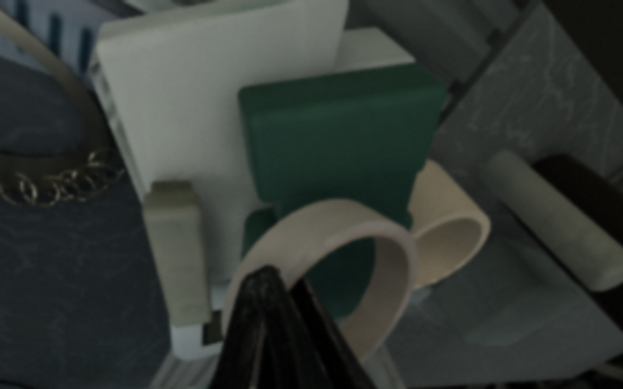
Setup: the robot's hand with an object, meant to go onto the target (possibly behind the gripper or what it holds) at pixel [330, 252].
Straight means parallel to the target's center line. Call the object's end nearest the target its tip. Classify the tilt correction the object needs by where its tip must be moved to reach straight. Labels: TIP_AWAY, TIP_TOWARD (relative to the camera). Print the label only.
TIP_TOWARD
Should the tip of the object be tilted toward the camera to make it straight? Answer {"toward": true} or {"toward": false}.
{"toward": true}
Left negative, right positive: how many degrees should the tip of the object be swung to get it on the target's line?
22°
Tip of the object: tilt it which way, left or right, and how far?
22° to the right
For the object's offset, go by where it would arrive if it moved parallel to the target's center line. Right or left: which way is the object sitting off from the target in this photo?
left
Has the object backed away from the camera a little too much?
No
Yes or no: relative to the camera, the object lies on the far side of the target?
No
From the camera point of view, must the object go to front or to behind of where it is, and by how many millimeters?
To behind, 14.8 mm
